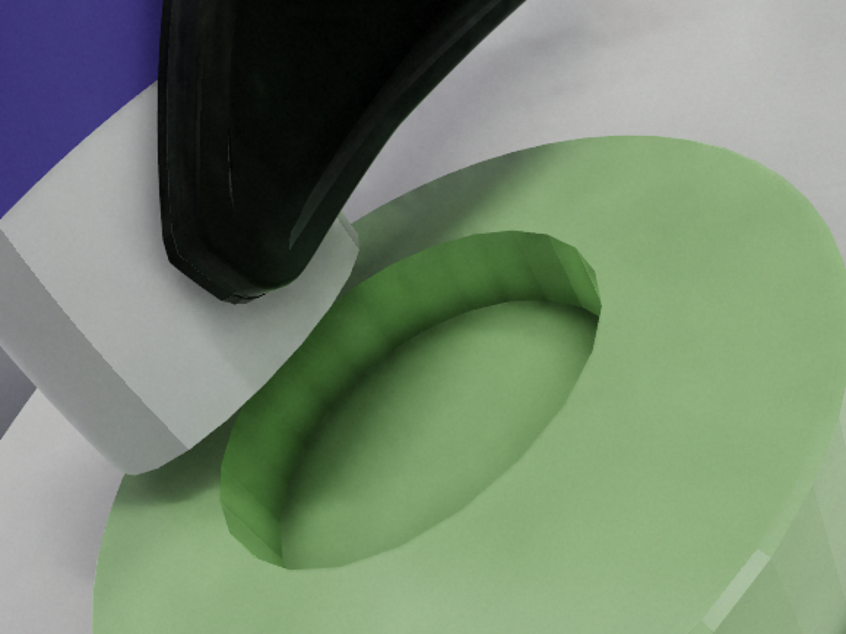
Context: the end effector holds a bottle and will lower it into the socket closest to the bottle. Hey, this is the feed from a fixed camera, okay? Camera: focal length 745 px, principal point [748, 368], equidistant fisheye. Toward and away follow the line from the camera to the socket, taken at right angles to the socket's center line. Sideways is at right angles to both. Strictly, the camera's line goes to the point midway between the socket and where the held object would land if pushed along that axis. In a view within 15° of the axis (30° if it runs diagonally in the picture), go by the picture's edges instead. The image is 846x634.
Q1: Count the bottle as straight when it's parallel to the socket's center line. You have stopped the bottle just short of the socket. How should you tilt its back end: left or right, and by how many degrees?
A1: Right, 2°

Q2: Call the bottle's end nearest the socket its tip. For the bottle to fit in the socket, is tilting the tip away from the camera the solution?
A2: Yes

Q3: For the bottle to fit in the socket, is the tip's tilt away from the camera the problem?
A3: No

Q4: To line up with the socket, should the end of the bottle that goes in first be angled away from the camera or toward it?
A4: away

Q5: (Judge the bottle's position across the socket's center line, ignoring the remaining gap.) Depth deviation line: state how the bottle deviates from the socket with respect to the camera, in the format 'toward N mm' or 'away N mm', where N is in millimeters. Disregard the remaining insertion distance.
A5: away 28.9 mm

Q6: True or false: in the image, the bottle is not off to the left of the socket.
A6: False

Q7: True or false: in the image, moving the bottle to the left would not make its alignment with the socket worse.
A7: False

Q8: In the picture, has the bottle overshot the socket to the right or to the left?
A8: It has overshot to the left.
